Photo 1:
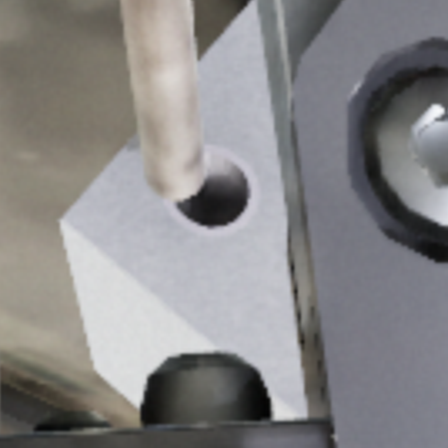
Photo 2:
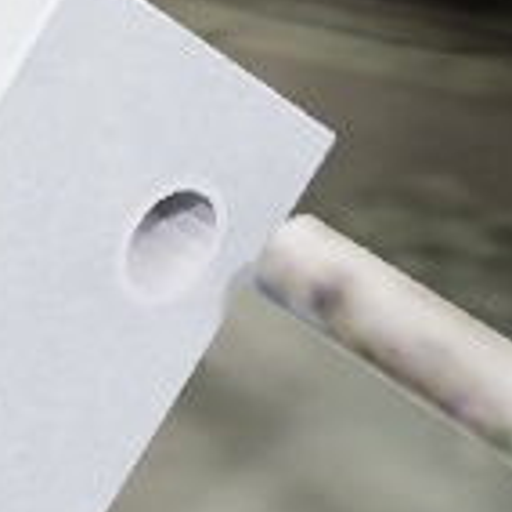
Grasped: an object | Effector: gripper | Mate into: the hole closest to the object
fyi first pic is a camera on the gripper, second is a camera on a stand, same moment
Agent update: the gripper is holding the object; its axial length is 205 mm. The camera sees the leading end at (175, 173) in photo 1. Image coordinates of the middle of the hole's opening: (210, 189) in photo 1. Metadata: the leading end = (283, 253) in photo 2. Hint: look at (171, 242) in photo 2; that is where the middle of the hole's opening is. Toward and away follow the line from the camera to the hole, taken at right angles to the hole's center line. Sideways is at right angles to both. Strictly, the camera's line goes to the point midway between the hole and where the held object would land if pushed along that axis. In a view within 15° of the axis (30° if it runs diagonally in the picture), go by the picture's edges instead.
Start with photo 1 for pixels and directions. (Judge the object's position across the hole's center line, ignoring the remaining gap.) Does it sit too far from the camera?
No.
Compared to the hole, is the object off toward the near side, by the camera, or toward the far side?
Toward the near side, 2 mm.
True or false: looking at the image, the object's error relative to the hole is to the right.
False
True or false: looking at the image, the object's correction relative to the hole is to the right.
True
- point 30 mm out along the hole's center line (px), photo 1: (197, 63)
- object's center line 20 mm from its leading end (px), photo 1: (163, 86)
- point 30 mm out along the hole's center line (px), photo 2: (457, 434)
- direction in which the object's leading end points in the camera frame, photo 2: [-0.68, -0.44, 0.59]
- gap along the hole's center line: 0.009 m
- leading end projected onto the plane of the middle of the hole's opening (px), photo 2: (208, 205)
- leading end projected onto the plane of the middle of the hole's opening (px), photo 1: (180, 206)
